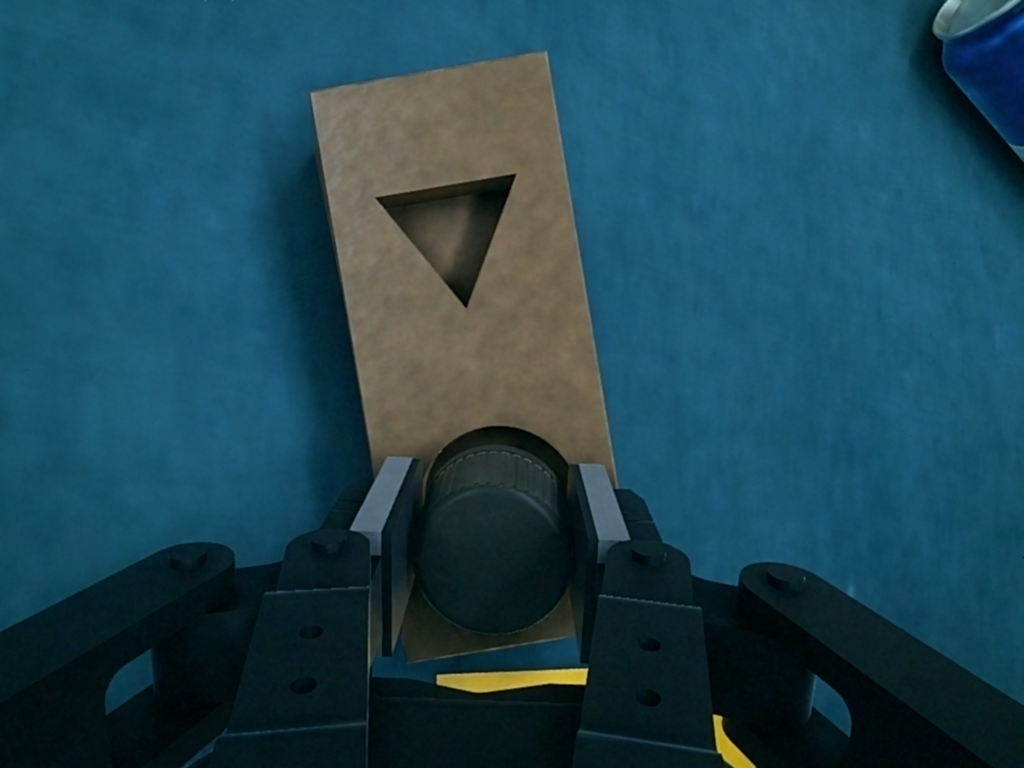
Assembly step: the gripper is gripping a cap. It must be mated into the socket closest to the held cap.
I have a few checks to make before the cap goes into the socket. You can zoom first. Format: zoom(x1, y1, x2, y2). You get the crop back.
zoom(350, 380, 650, 680)
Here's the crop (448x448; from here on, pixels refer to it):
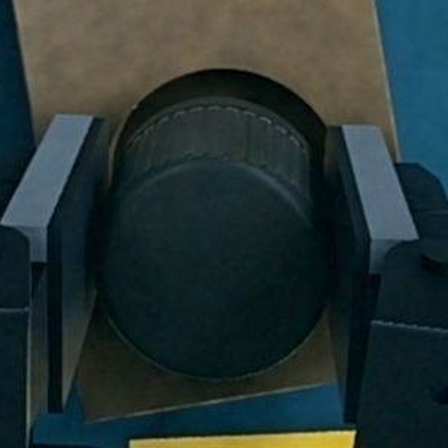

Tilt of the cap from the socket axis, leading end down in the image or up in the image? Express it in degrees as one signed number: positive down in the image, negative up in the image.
-14

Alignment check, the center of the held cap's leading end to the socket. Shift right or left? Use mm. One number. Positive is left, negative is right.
-1

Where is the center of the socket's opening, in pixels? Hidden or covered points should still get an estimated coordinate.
(224, 196)

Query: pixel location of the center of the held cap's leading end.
(218, 203)

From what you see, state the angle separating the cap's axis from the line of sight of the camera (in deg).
26°

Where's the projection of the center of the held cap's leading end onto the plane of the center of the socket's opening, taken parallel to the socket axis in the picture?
(220, 195)

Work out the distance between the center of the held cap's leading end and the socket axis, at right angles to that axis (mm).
1 mm
